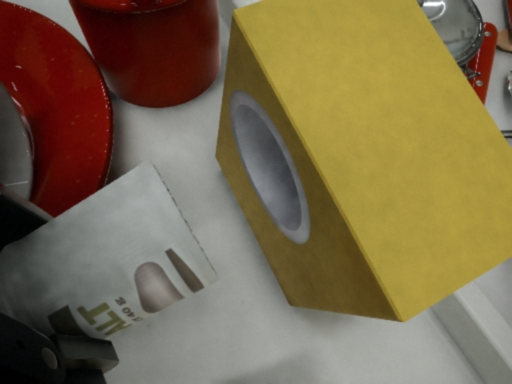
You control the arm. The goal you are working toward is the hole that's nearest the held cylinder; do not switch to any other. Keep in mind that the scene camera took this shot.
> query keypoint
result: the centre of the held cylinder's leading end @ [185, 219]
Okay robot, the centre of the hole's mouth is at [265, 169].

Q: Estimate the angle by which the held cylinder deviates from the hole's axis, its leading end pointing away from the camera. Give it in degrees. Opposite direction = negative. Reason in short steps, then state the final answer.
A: If it were straight, the held cylinder would be seen about 87° from end-on
It's seen about 90° from end-on
Its back end leans 90 - 87 = 3° away from the camera, so its leading end points toward the camera
So: -3

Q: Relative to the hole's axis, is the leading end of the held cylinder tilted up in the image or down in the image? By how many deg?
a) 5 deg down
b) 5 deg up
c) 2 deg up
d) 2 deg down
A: b

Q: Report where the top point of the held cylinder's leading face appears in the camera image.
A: [150, 159]

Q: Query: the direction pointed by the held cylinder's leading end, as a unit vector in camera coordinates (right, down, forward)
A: [0.85, -0.49, 0.18]

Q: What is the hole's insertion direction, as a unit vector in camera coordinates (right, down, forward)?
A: [0.88, -0.41, 0.24]

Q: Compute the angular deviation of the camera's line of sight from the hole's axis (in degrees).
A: 74 deg

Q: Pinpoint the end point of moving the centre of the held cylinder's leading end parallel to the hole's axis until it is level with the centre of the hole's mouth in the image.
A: [268, 181]

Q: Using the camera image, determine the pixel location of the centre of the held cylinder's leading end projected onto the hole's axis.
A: [180, 207]

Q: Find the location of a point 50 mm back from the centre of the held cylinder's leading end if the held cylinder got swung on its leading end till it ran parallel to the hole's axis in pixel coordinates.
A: [31, 290]
